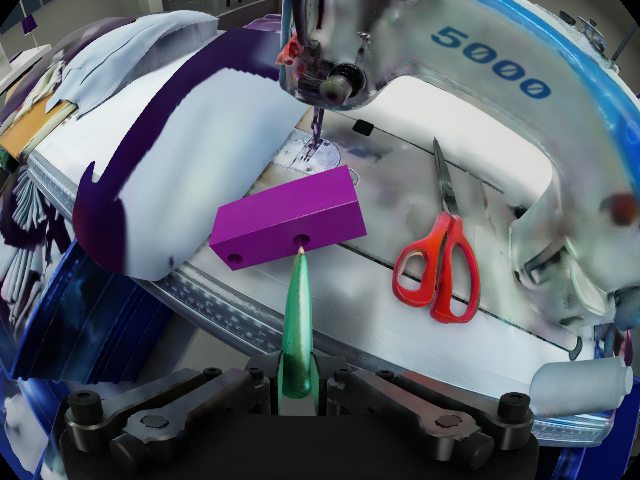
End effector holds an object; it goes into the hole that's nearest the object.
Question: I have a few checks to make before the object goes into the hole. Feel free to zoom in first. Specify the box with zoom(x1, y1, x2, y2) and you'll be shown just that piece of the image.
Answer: zoom(250, 190, 350, 290)
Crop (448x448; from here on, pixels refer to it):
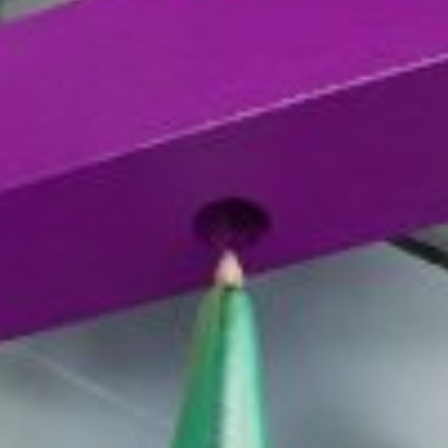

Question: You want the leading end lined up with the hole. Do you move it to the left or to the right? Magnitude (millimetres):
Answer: 0 mm

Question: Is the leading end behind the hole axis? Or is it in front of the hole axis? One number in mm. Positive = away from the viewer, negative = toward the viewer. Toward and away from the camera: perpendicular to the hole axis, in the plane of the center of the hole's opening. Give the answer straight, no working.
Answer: 4

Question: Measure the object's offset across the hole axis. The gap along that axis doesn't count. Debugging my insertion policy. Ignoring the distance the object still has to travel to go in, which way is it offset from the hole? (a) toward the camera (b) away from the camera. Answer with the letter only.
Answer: b

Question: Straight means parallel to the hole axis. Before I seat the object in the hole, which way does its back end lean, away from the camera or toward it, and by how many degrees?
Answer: Away from the camera, by 7 degrees.

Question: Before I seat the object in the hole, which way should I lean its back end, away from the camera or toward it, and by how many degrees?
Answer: Toward the camera, by 7 degrees.

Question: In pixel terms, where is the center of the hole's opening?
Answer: (231,225)

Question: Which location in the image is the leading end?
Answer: (229,252)

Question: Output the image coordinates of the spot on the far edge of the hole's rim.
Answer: (232,251)

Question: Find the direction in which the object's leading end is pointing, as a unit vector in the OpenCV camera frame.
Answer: [0.00, -0.82, 0.57]

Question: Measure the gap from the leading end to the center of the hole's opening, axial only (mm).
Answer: 2 mm

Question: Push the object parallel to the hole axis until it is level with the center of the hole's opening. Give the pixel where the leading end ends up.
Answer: (229,242)
